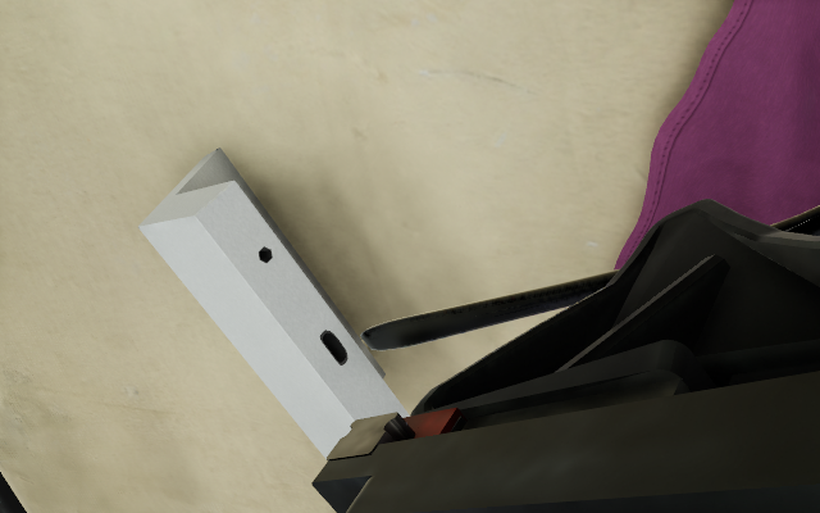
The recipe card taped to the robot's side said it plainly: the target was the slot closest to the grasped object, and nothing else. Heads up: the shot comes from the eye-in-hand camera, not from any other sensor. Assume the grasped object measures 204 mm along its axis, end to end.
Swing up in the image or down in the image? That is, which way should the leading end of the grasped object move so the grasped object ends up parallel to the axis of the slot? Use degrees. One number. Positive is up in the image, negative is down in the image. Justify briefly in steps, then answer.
Leading end at x=364, y=341
50 mm back along its center line: x=476, y=312
If it were straight, that would be at x=482, y=346
The difference has a component of 33.5 px up in the image
At about 4.1 px/mm, that's 33.5 / 4.1 = 8.2 mm
Its rear end leans asin(8.2 / 50) = 9° that way, so its leading end points down in the image
=> 9
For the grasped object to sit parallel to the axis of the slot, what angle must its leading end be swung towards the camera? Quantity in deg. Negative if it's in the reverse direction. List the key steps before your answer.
If it were straight, the grasped object would be seen about 35° from end-on
It's seen about 34° from end-on
Its rear end leans 35 - 34 = 1° towards the camera, so its leading end points away from the camera
=> 1
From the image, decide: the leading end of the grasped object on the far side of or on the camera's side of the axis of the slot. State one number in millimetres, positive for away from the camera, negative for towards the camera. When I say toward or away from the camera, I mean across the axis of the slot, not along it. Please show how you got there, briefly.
Leading end at x=364, y=341, slot at x=334, y=346
Gap along the axis ≈ 4.3 mm
Pushed straight in, it lands at x=356, y=341
Its miss has a component of 20.7 px away from the camera
Scale that way ≈ 2.87 px/mm
Offset = 20.7 / 2.87 = 7.2 mm
=> 7.2
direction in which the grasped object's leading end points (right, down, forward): [-0.59, 0.21, 0.78]
